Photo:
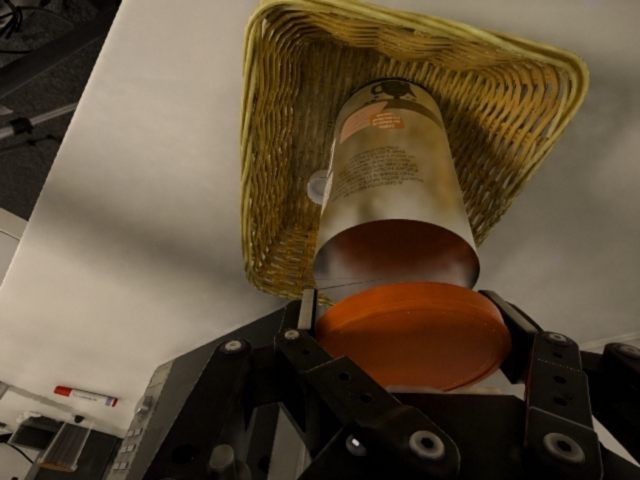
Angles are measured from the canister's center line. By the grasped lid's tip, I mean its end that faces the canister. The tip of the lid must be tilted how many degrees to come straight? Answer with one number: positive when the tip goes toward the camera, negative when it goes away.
+3°
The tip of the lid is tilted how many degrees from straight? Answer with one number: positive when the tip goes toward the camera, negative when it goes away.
-3°
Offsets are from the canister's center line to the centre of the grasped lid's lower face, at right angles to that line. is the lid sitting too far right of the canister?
yes
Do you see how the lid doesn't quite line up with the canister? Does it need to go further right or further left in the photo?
It needs to go further left.
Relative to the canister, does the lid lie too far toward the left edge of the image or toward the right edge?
It lies too far toward the right edge.
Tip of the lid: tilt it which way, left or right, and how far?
7° to the right
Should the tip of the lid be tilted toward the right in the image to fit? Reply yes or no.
yes
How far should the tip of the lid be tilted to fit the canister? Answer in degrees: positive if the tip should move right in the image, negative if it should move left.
+7°
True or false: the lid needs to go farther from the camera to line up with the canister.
False
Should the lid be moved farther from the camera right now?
No
